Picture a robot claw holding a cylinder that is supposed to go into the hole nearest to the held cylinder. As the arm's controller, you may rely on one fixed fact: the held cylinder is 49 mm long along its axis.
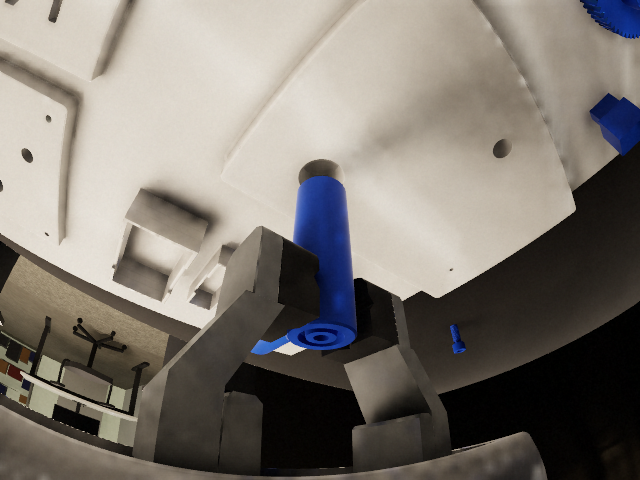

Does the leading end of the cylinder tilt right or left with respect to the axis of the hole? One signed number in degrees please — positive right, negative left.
2
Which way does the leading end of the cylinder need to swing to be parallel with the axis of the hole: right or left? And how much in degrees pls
Left, 2 deg
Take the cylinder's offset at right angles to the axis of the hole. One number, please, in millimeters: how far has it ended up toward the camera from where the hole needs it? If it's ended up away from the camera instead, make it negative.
+3.5 mm
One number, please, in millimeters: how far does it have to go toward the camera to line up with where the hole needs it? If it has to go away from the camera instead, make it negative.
-3.5 mm
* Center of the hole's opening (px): (321,178)
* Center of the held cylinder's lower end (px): (321,194)
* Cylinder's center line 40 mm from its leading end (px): (321,302)
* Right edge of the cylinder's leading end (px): (346,194)
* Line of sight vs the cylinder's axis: 39 deg
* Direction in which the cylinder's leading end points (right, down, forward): [0.01, -0.74, 0.67]
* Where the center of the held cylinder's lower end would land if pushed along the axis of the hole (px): (320,170)
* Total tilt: 2 deg
